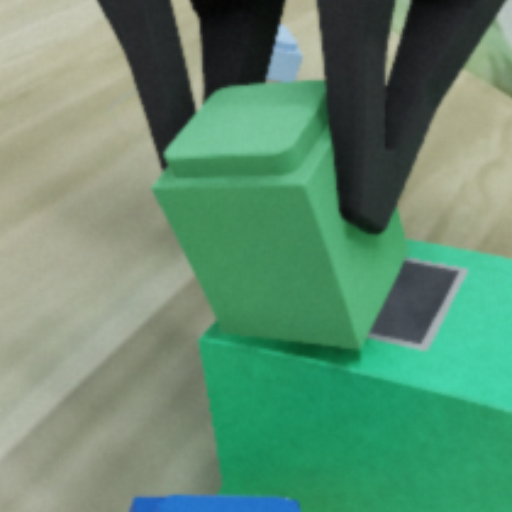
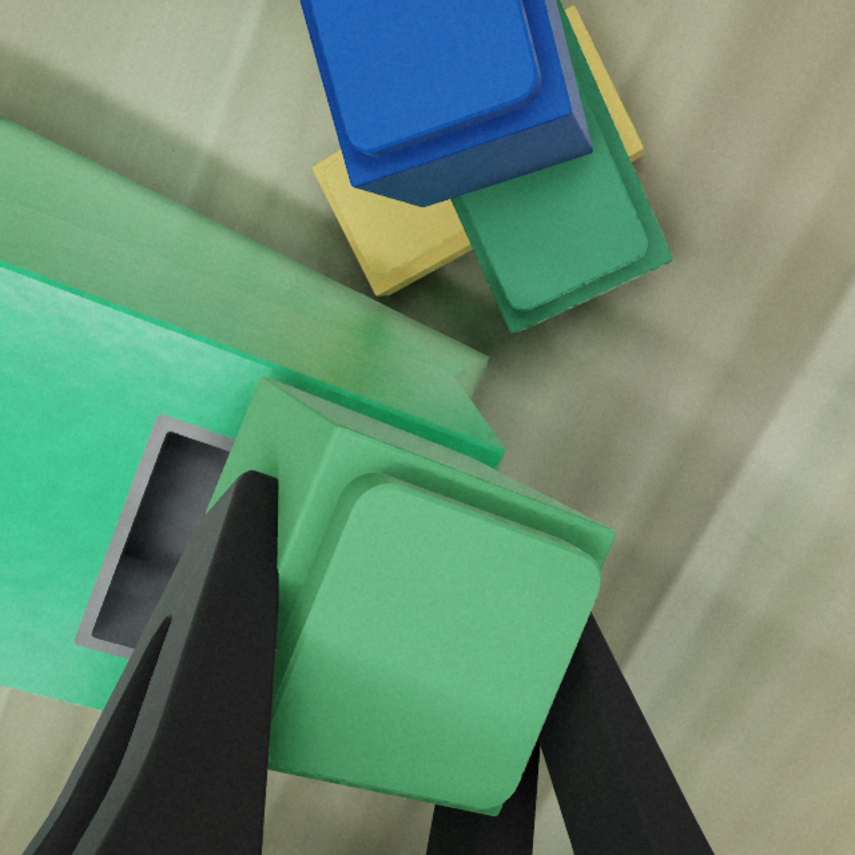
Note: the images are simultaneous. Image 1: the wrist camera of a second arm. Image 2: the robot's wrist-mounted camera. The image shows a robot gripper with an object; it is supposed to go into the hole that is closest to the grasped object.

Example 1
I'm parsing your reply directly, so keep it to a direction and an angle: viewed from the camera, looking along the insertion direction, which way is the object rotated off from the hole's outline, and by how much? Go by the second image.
clockwise 2°

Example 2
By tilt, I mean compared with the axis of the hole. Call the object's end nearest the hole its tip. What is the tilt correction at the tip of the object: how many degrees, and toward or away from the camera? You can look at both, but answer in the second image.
9° toward the camera

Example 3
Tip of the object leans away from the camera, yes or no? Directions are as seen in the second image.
Yes

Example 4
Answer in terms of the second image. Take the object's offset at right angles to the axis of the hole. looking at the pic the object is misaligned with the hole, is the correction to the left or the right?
to the left

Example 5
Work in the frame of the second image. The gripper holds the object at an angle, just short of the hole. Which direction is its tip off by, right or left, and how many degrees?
Left, 11 degrees

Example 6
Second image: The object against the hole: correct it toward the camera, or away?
away
